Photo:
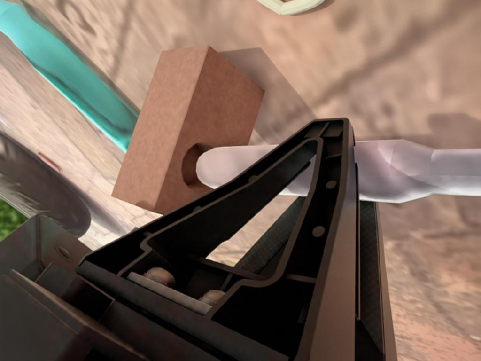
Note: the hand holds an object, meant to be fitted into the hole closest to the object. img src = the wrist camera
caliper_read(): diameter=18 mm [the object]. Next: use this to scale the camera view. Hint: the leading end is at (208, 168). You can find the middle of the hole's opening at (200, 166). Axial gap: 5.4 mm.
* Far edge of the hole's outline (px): (218, 170)
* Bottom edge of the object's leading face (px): (206, 185)
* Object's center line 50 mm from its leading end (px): (311, 169)
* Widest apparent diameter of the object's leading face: 34 px
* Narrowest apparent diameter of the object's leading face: 25 px
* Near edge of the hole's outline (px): (181, 162)
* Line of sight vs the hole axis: 42°
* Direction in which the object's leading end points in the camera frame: [-0.75, -0.03, 0.66]
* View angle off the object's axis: 43°
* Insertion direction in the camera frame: [-0.73, -0.16, 0.67]
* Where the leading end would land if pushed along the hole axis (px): (199, 166)
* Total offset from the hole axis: 0.5 mm
